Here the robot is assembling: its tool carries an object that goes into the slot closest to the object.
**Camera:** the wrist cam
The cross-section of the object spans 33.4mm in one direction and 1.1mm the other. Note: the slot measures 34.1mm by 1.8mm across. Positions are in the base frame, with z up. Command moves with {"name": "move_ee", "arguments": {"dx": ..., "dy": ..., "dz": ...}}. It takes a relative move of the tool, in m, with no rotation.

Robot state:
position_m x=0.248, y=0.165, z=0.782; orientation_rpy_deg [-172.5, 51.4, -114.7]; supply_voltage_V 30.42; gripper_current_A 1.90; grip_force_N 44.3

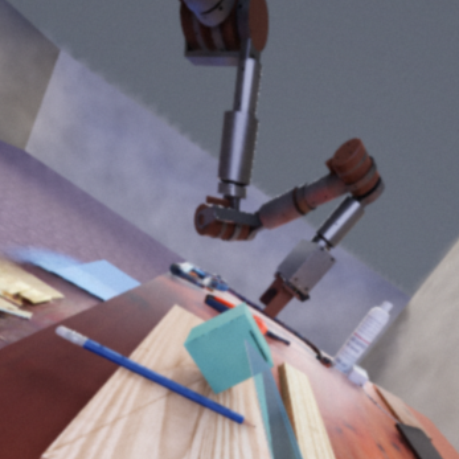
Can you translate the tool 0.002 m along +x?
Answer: {"name": "move_ee", "arguments": {"dx": 0.002, "dy": 0.000, "dz": 0.000}}
